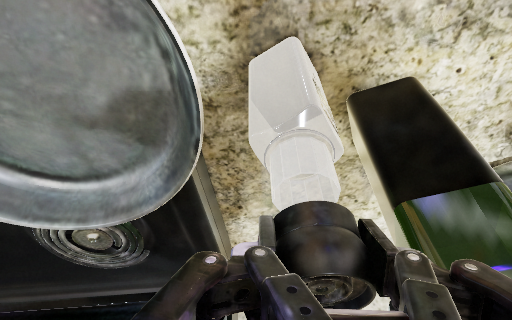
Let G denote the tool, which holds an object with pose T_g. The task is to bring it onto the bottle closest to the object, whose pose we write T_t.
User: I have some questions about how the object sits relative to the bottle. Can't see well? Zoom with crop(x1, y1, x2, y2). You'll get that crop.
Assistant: crop(190, 130, 380, 320)
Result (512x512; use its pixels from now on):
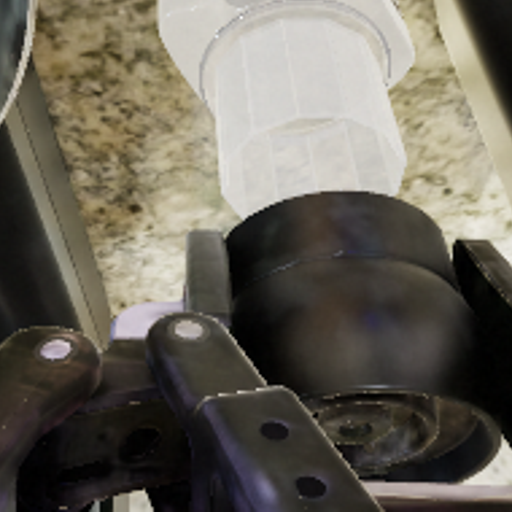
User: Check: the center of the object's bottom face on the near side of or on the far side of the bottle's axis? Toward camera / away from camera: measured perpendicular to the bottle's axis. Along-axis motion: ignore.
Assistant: far side
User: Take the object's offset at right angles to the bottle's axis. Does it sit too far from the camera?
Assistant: Yes.
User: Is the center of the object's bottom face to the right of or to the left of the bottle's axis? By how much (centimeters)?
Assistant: right, 0.03 cm
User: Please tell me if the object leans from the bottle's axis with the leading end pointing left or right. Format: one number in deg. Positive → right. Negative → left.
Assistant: 1
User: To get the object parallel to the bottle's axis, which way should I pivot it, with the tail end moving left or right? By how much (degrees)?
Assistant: right, 1°
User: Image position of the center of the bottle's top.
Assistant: [311, 177]
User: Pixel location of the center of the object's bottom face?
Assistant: [328, 263]
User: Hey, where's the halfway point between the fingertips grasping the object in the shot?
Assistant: [333, 270]
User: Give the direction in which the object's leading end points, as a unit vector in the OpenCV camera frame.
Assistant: [0.00, -0.68, 0.74]
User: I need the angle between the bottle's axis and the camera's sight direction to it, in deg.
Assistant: 50°
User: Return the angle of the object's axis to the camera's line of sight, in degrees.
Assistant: 56°
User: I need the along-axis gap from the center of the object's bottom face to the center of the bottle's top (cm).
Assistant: 2.15 cm
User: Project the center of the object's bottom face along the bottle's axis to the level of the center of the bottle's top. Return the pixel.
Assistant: [314, 183]
